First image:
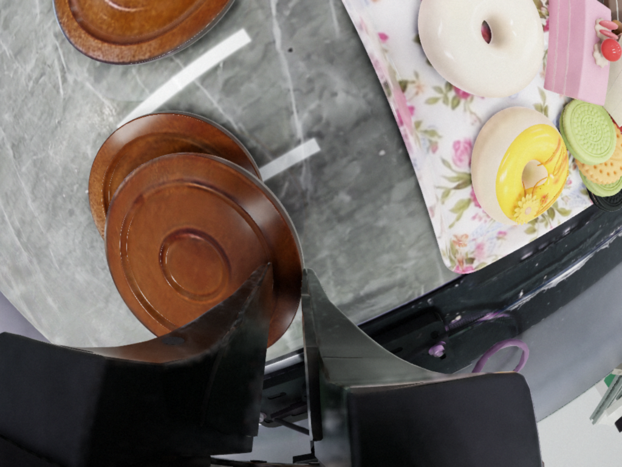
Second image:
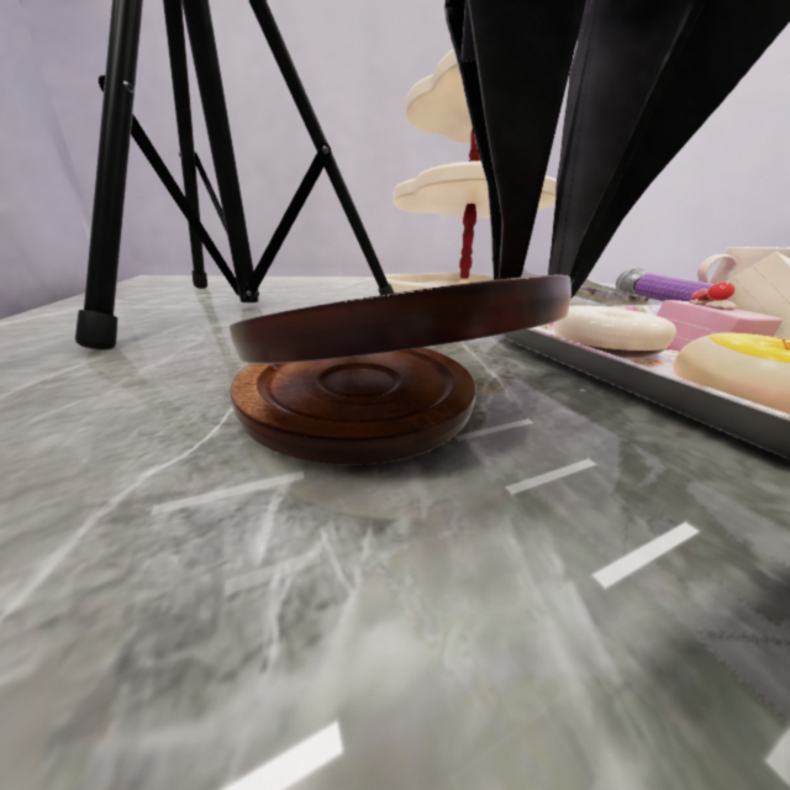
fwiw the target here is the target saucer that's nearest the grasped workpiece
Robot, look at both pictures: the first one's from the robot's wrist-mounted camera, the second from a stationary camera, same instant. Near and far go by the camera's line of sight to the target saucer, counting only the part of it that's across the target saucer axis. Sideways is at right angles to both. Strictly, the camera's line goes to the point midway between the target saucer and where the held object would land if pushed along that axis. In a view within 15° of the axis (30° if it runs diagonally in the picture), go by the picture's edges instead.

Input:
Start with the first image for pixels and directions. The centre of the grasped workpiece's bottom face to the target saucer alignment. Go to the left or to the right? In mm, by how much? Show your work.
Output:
Leading end at (198, 262), target saucer at (169, 211)
Gap along the axis ≈ 24.5 mm
Pushed straight on, it lands at (207, 237)
Its miss has a component of 45.9 px to the right
Scale that way ≈ 1.71 px/mm
Offset = 45.9 / 1.71 = 26.8 mm
Answer: 26.8 mm left
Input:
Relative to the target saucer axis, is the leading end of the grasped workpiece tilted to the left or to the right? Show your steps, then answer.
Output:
Leading end at (198, 262)
10 mm back along its center line: (189, 270)
If it were straight, that would be at (194, 273)
The difference has a component of 5.6 px to the left
At about 2.0 px/mm, that's 5.6 / 2.0 = 2.8 mm
Its tail end leans asin(2.8 / 10) = 16° that way, so its leading end points to the right
Answer: Right
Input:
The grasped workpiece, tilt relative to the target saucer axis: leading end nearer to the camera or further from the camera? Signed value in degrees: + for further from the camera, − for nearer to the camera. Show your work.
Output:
If it were straight, the grasped workpiece would be seen about 38° from end-on
It's seen about 36° from end-on
Its tail end leans 38 - 36 = 2° nearer to the camera, so its leading end points further from the camera
Answer: 2
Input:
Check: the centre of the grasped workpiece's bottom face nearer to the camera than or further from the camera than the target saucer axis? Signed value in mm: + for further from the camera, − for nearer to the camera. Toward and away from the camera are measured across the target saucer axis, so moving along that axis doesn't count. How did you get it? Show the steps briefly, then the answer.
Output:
The first image: leading end at (198, 262), target saucer at (169, 211)
The second image: leading end at (399, 335), target saucer at (359, 371)
Let g be the gap along the axis, d the offset away from the first image's camera, and s the offset to the right in the first image
s ≈ 26.8 mm
In the first image it looks 13.0 mm out along the axis: 0.54 g + 0.83 d - 0.11 s = 13.0
In the second image it looks 13.9 mm out along the axis: 0.92 g - 0.26 d - 0.29 s = 13.9
Solving: g = 24.5 mm, d = 3.3 mm
Answer: 3.3
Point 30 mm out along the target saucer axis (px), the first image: (151, 238)
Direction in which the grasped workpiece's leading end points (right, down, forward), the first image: [0.13, -0.32, 0.94]
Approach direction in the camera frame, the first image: [-0.07, -0.50, 0.86]
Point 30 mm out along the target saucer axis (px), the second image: (358, 308)
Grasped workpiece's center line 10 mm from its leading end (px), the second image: (396, 308)
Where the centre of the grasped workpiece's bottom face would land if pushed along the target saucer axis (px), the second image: (396, 391)
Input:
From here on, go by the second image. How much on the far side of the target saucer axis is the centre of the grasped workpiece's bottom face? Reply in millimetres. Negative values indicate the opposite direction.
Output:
-20.9
